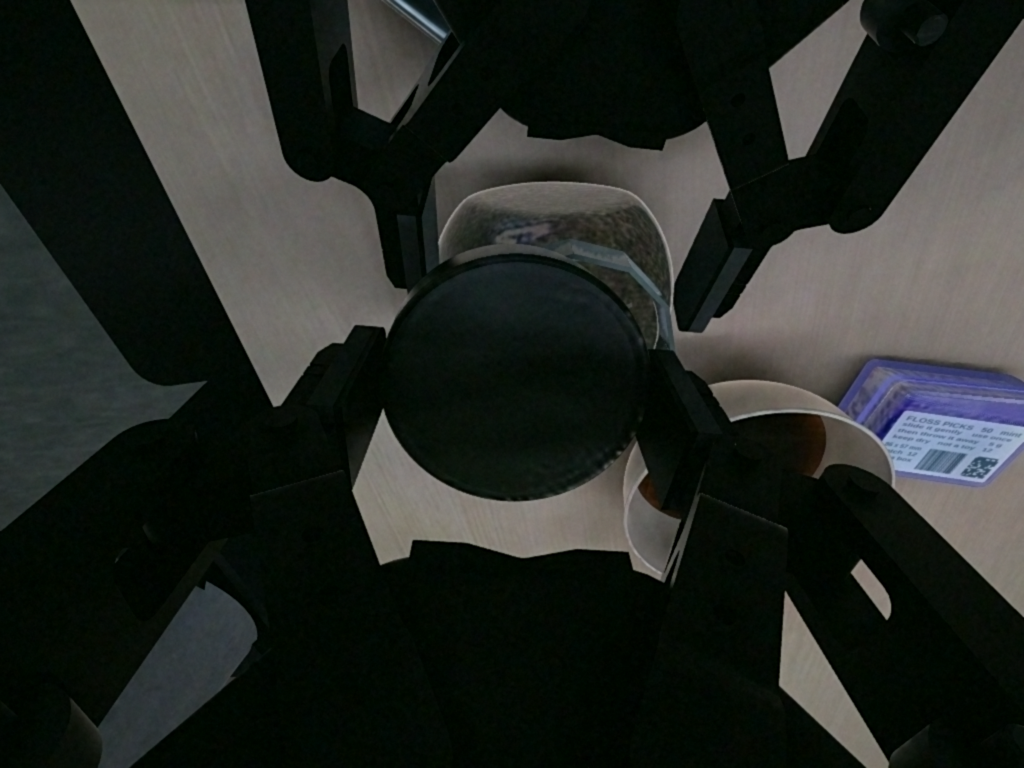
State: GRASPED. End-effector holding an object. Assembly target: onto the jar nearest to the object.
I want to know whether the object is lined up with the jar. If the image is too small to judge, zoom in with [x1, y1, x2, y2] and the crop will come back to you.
[230, 80, 770, 620]
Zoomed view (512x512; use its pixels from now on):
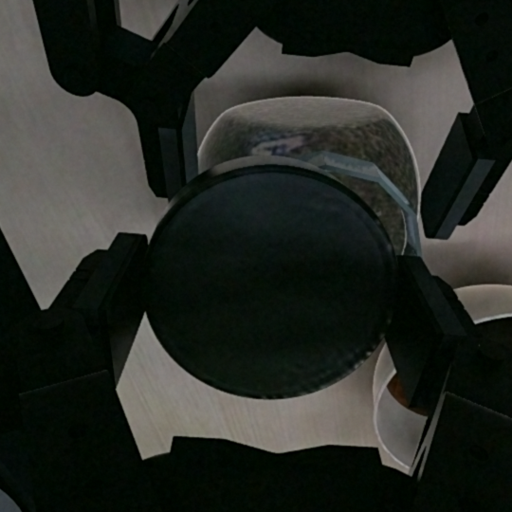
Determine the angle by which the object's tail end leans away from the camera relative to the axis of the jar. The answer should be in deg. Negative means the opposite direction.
-9
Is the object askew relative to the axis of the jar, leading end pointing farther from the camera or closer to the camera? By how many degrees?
9 degrees farther
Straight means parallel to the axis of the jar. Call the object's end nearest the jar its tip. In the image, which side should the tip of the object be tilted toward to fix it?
Right
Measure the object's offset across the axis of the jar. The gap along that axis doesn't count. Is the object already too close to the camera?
Yes
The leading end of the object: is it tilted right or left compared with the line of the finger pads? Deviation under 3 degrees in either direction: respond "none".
none
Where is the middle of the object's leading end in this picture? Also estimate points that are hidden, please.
[265, 272]
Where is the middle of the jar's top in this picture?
[322, 263]
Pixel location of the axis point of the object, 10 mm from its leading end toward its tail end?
[265, 286]
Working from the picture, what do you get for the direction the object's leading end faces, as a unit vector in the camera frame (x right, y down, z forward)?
[-0.01, -0.42, 0.91]
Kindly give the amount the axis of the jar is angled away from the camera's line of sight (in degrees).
31
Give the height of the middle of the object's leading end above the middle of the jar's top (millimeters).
8
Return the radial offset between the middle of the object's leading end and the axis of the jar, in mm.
17
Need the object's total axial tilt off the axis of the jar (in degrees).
9
